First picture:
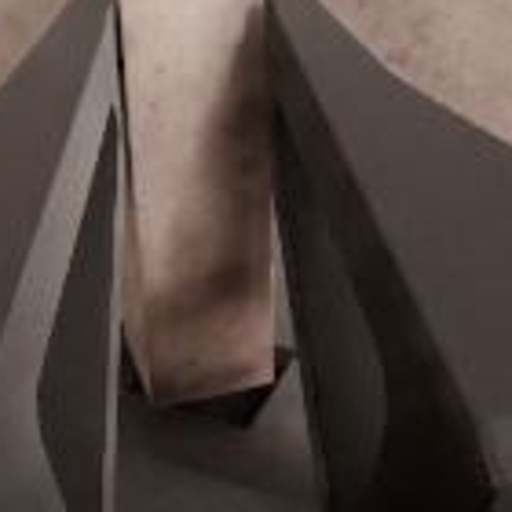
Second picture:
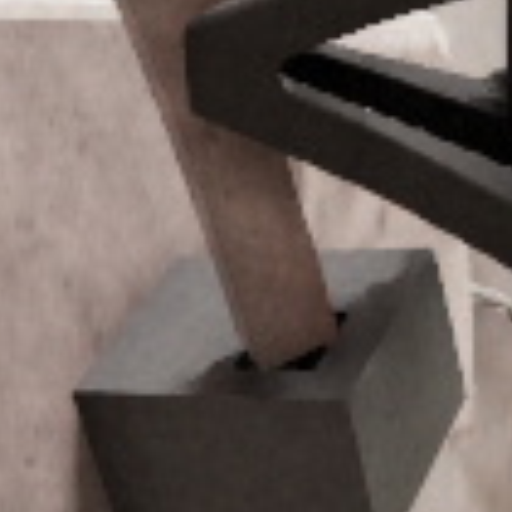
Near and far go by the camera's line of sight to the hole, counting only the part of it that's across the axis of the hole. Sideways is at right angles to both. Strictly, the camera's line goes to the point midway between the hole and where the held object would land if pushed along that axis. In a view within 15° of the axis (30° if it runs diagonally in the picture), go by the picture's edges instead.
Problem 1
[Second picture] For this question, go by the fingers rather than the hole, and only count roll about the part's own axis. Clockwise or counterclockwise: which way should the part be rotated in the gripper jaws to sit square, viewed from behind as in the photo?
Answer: Clockwise

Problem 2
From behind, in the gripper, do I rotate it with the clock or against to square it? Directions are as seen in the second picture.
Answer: with

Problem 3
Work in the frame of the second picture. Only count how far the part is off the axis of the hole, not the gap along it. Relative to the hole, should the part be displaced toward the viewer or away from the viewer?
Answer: Away from the viewer

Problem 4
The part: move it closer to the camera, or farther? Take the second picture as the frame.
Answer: Farther
